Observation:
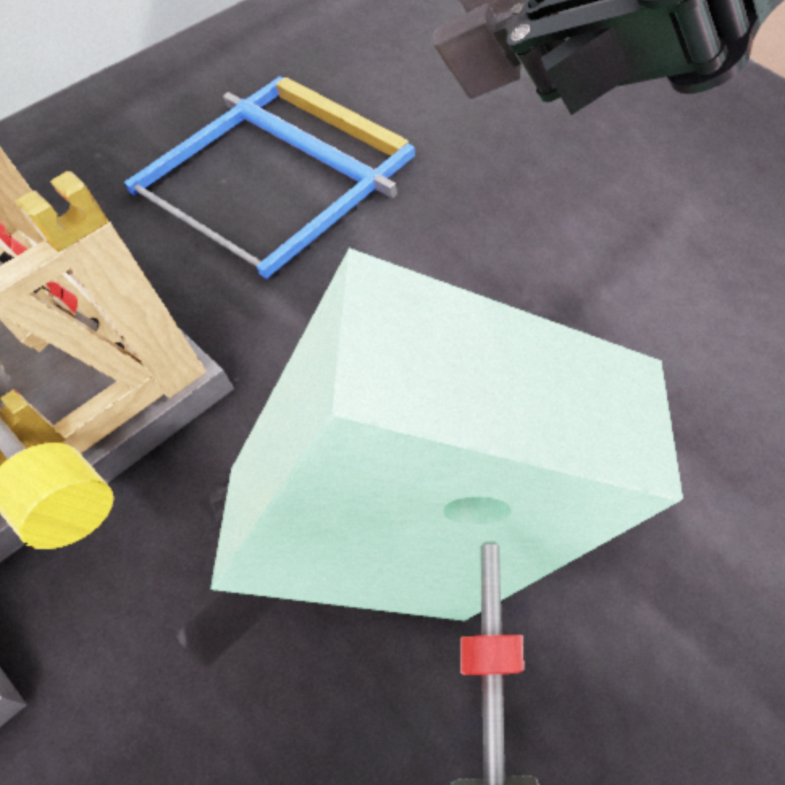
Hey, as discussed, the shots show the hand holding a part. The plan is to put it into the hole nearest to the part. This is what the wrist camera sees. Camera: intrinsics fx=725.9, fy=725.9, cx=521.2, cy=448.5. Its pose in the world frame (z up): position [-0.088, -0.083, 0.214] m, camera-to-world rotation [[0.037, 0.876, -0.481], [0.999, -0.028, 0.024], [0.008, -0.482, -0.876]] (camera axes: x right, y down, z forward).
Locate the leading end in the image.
(489, 542)

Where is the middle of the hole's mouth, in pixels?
(477, 511)

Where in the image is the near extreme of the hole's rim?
(476, 496)

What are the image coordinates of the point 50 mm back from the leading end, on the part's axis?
(494, 775)

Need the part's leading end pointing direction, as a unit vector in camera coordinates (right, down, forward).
[-0.03, -0.97, 0.25]

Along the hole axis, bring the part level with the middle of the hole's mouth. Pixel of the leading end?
(489, 500)

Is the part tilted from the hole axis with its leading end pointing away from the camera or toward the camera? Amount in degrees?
toward, 14°

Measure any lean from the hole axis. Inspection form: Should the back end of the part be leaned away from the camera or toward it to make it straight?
The back end should be leaned 14° toward the camera.

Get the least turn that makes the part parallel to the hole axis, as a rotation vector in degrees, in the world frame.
[0, -14, 0]

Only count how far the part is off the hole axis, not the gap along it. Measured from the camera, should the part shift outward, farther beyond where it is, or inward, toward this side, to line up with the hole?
Outward

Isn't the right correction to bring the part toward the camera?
No

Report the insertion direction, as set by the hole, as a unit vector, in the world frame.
[-1.00, 0.00, 0.00]

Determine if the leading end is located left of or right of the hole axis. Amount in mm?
right, 3.0 mm
